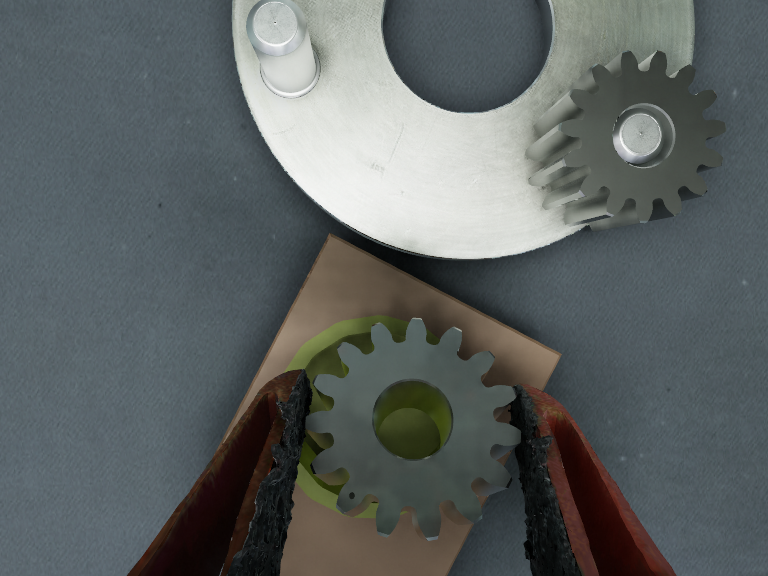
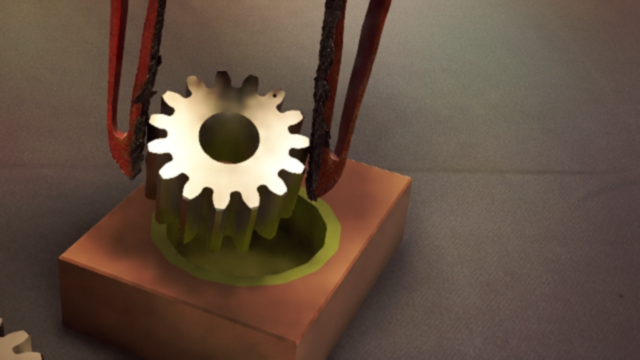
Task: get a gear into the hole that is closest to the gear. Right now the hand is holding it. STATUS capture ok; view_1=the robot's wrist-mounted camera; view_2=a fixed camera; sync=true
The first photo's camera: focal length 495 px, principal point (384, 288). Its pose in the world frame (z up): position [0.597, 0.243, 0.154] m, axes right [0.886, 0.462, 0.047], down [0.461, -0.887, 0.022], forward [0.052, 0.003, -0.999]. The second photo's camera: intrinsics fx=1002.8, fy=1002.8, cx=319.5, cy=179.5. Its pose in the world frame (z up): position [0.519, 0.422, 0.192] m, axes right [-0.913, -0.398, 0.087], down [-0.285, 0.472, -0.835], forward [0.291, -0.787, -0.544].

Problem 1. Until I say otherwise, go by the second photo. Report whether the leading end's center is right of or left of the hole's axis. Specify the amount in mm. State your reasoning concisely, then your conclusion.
Leading end at (221, 184), hole at (246, 225)
Gap along the axis ≈ 12.4 mm
Pushed straight in, it lands at (219, 221)
Its miss has a component of 27.0 px left
Scale that way ≈ 3.54 px/mm
Offset = 27.0 / 3.54 = 7.6 mm
Final answer: 7.6 mm left
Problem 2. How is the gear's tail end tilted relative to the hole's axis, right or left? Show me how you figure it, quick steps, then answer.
Leading end at (221, 184)
20 mm back along its center line: (227, 147)
If it were straight, that would be at (223, 122)
The difference has a component of 5.3 px right
At about 3.82 px/mm, that's 5.3 / 3.82 = 1.4 mm
Its tail end leans asin(1.4 / 20) = 4° that way, so its leading end points left
Final answer: right
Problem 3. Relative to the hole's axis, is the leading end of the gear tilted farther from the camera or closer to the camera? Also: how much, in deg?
27° farther
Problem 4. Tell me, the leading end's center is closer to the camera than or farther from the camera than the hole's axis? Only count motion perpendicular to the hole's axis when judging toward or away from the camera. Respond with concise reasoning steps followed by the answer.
The second photo: leading end at (221, 184), hole at (246, 225)
The first photo: leading end at (408, 439), hole at (375, 417)
Let g be the gap along the axis, d the offset away from the second photo's camera, and s the offset to the right in the second photo
s ≈ -7.6 mm
In the second photo it looks 10.9 mm out along the axis: 0.81 g + 0.59 d + 0.01 s = 10.9
In the first photo it looks 5.9 mm out along the axis: 0.28 g + 0.95 d - 0.13 s = 5.9
Solving: g = 12.5 mm, d = 1.5 mm
Final answer: farther
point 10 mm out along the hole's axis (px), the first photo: (376, 429)
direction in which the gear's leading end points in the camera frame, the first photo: [0.02, 0.44, 0.90]
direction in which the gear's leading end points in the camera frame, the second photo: [-0.17, 0.48, 0.86]
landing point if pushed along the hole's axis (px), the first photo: (404, 424)
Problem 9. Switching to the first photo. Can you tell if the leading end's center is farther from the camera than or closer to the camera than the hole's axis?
farther
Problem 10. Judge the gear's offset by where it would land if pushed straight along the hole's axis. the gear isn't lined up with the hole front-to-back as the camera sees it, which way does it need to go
forward, toward the camera
